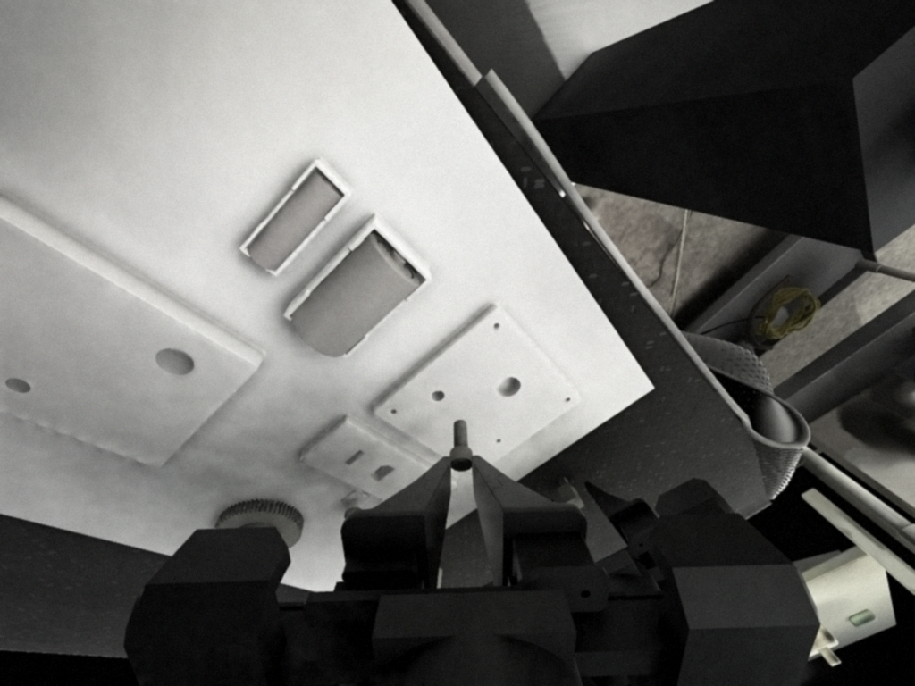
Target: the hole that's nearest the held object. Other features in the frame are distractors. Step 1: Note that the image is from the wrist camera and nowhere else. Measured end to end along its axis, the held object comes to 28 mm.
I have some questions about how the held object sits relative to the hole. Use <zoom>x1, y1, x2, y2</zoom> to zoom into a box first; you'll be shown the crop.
<zoom>390, 360, 510, 480</zoom>
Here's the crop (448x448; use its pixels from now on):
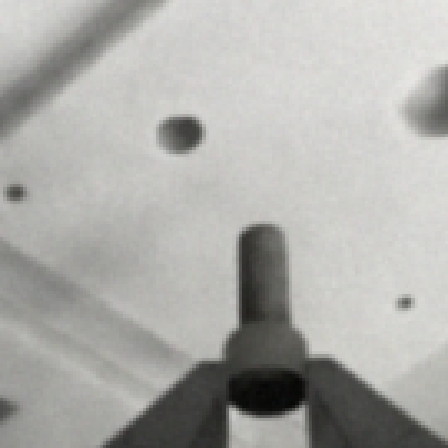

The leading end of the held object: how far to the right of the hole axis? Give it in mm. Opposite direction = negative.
10.1

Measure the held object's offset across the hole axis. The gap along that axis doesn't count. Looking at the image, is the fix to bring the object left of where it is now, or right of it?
The fix is to bring it left.

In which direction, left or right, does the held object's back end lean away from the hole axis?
left

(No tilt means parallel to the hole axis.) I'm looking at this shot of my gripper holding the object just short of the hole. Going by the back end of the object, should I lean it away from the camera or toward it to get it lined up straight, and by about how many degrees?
Toward the camera, 3°

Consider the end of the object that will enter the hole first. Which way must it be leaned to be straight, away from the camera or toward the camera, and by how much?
Away from the camera, 3°

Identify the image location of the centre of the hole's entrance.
(179, 135)

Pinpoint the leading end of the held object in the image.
(262, 240)

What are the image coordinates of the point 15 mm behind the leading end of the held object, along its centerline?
(264, 316)

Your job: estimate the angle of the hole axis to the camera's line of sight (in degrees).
41

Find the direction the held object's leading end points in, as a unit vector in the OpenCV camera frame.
[-0.02, -0.58, 0.81]

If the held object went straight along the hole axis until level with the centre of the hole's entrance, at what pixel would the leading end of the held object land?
(235, 131)

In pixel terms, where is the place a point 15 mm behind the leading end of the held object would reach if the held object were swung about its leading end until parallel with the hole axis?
(279, 310)
